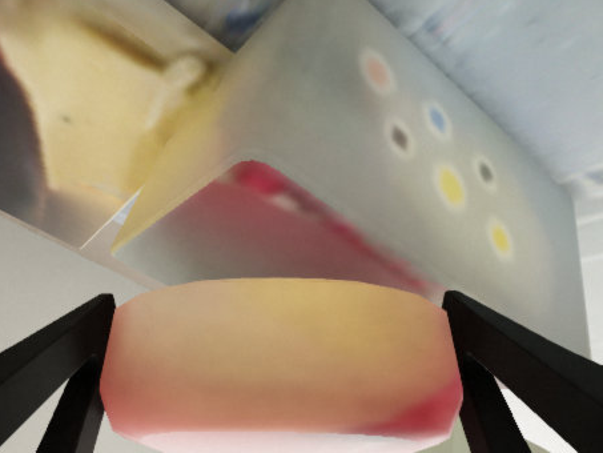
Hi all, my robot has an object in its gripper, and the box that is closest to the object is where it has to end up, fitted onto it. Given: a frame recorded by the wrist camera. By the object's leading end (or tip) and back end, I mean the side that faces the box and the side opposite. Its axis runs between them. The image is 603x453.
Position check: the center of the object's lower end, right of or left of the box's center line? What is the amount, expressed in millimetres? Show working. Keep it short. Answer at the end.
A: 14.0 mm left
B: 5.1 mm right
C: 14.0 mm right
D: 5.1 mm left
Leading end at (278, 359), box at (331, 317)
Gap along the axis ≈ 17.2 mm
Pushed straight on, it lands at (291, 312)
Its miss has a component of 40.3 px left
Scale that way ≈ 2.88 px/mm
Offset = 40.3 / 2.88 = 14.0 mm
Answer: A

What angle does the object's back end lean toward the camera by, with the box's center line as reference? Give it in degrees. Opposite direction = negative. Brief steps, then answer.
If it were straight, the object would be seen about 76° from end-on
It's seen about 76° from end-on
Its back end leans 76 - 76 = 0°
Answer: 0

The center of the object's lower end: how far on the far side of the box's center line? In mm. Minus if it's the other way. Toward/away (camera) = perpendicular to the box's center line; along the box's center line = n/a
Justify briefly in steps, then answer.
Leading end at (278, 359), box at (331, 317)
Gap along the axis ≈ 17.2 mm
Pushed straight on, it lands at (291, 312)
Its miss has a component of 5.7 px away from the camera
Scale that way ≈ 0.99 px/mm
Offset = 5.7 / 0.99 = 5.8 mm
Answer: 5.8

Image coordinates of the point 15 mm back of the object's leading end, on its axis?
(278, 408)

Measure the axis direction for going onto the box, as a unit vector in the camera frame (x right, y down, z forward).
[0.28, -0.80, 0.53]

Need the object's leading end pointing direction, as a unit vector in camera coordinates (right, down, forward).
[0.02, -0.83, 0.55]

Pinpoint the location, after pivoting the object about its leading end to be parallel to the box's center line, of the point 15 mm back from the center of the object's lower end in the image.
(266, 406)

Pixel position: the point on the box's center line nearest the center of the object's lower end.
(320, 367)
